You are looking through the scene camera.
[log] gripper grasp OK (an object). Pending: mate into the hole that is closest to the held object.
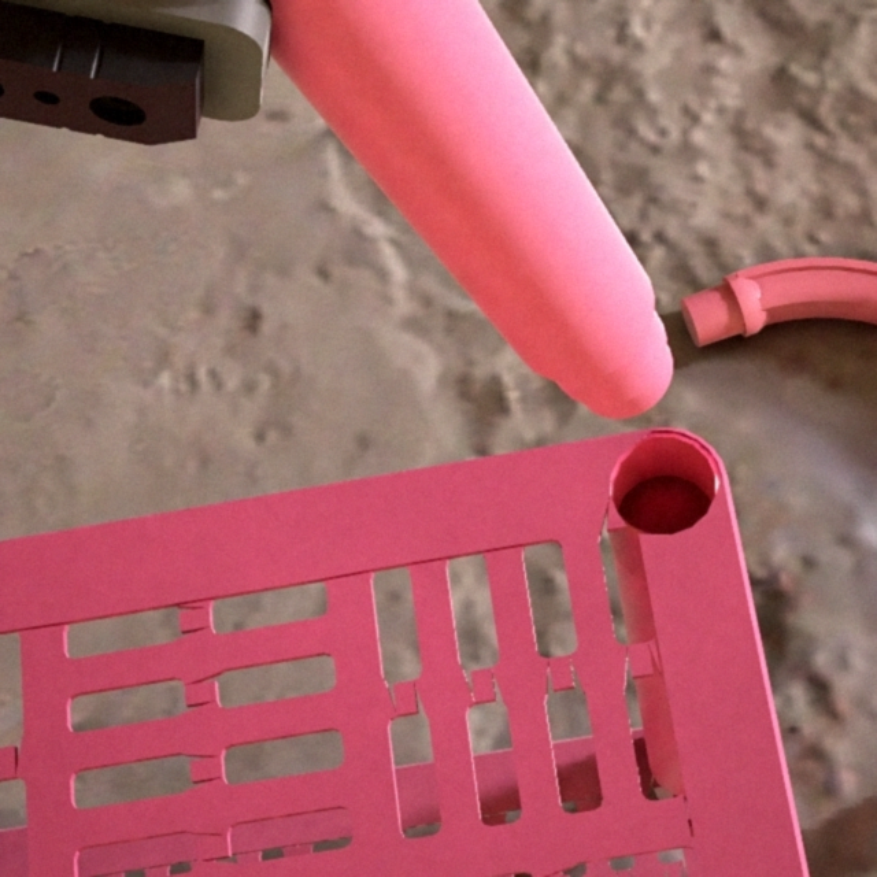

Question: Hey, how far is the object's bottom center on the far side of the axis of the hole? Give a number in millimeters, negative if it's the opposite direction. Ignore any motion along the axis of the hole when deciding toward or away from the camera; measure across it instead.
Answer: +0.5
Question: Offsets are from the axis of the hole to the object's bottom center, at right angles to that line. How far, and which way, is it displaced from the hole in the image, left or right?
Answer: 5.1 mm left
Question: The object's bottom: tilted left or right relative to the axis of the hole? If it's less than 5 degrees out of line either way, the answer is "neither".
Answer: Right
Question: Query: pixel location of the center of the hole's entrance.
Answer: [662, 485]
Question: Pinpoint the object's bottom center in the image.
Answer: [623, 371]
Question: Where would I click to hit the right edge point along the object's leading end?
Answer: [672, 360]
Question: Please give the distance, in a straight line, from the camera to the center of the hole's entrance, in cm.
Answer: 37.9 cm
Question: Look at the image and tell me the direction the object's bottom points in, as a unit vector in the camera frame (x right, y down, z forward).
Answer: [0.36, 0.36, 0.86]
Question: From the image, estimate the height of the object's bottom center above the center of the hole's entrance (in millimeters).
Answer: 56.2 mm
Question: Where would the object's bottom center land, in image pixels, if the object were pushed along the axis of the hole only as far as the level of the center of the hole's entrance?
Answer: [637, 486]
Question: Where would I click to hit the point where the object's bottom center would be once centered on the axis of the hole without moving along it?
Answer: [652, 370]
